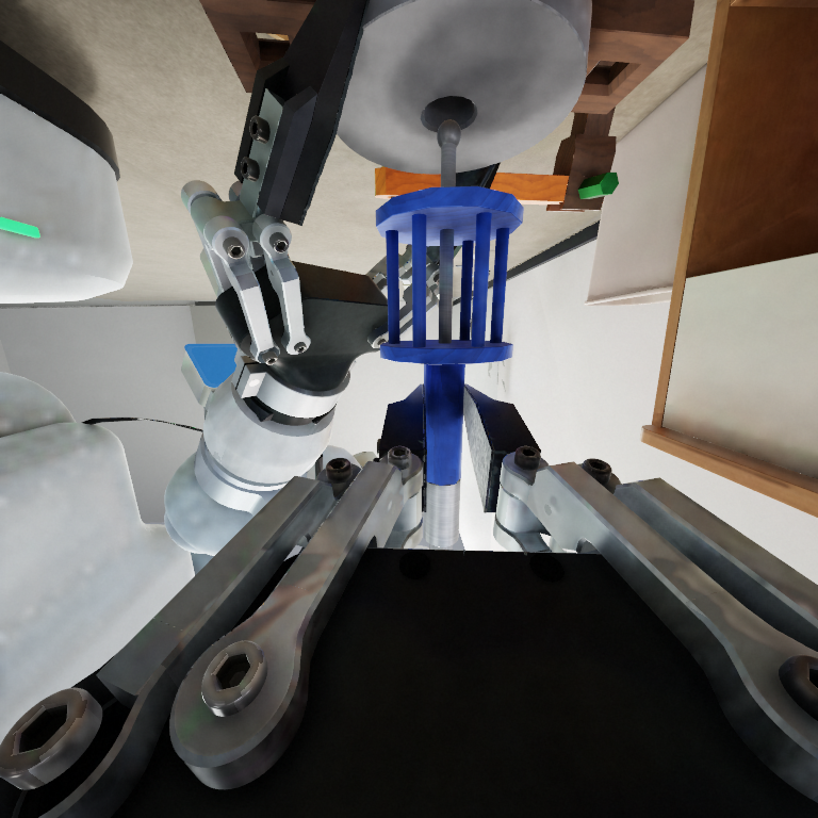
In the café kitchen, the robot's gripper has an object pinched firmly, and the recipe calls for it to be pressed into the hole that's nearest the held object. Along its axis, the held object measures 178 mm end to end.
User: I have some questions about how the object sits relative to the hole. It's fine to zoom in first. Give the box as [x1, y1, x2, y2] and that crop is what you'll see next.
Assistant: [380, 70, 540, 230]
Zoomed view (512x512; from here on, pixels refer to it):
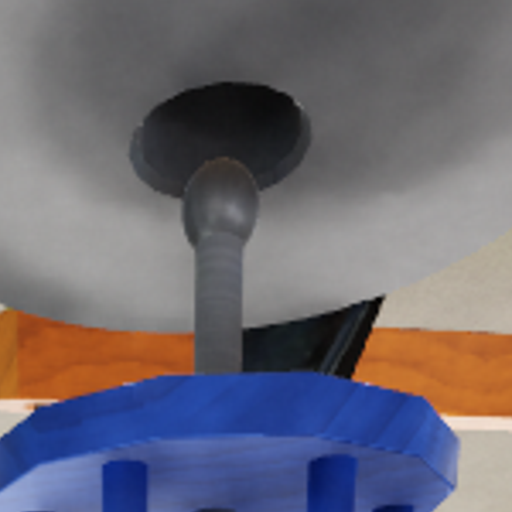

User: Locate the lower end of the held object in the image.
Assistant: (221, 163)

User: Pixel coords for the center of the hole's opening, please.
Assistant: (219, 146)

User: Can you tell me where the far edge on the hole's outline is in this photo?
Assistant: (219, 198)

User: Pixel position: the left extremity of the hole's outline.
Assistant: (135, 154)

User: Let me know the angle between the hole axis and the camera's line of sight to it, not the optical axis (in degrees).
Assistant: 61

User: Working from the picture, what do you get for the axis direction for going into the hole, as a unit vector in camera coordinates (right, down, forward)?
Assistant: [-0.02, -0.97, -0.23]

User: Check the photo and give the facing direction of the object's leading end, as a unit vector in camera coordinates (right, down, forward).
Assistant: [-0.01, -0.96, -0.27]

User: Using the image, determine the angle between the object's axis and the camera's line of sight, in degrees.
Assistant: 64

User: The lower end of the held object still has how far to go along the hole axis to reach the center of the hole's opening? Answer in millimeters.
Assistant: 2.5 mm

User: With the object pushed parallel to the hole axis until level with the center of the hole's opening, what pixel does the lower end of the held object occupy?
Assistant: (221, 133)

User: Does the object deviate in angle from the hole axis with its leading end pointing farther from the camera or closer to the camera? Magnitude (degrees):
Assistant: 2° closer

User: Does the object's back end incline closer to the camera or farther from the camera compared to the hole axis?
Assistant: farther

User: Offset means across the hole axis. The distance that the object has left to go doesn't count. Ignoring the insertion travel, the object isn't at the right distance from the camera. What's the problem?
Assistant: It's too close to the camera.

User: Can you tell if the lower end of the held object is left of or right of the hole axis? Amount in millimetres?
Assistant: 0.2 mm right

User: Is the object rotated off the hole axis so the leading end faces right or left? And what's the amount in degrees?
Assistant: 1° right

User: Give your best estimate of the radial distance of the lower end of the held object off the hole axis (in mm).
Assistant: 1.9
